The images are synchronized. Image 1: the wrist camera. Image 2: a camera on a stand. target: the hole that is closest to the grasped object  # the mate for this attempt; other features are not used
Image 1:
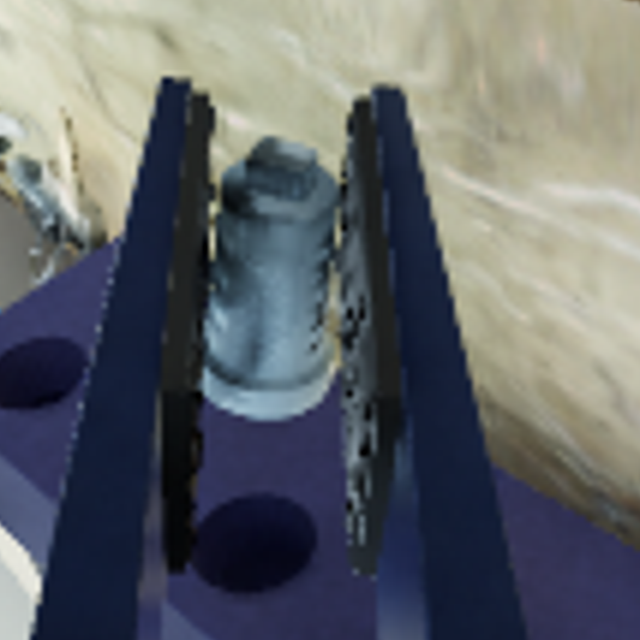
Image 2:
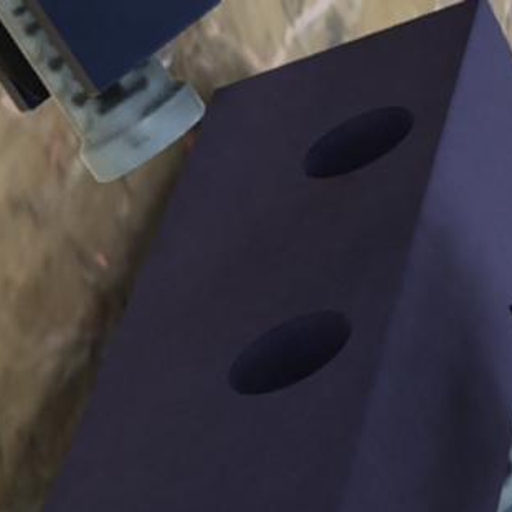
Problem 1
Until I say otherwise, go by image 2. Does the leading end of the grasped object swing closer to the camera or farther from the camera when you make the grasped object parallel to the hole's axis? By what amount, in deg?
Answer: 13 degrees farther

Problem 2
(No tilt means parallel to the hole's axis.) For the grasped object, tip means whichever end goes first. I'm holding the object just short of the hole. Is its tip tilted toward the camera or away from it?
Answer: Toward the camera.
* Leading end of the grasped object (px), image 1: [262, 372]
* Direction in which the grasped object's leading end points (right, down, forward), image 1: [-0.09, 0.78, 0.62]
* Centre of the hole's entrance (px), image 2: [289, 352]

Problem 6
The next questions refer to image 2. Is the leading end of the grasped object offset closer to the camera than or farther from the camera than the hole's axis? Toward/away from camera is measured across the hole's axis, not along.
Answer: Farther

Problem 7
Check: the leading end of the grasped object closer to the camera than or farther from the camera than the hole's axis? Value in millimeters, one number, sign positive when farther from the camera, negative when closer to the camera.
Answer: 7.1
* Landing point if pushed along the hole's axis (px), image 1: [305, 537]

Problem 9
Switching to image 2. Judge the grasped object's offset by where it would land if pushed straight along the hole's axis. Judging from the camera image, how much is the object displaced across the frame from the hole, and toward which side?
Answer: 2.9 mm toward the left

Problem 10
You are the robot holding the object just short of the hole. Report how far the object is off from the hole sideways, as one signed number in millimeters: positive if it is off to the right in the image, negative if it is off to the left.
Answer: -2.9 mm
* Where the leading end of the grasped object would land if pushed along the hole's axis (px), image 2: [260, 342]
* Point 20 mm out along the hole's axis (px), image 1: [224, 449]

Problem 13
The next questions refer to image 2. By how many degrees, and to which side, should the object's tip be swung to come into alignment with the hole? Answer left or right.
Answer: 6 degrees, left

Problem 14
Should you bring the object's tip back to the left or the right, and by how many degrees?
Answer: The left, 6°
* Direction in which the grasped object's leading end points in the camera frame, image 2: [0.56, 0.80, 0.18]
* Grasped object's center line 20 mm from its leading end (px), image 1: [274, 248]
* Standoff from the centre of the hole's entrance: 33.1 mm
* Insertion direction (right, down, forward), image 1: [0.16, 0.77, 0.62]
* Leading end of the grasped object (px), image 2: [152, 146]
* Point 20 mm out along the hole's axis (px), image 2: [225, 233]
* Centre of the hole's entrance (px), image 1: [252, 542]

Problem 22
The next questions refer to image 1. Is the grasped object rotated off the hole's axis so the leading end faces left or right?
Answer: Left
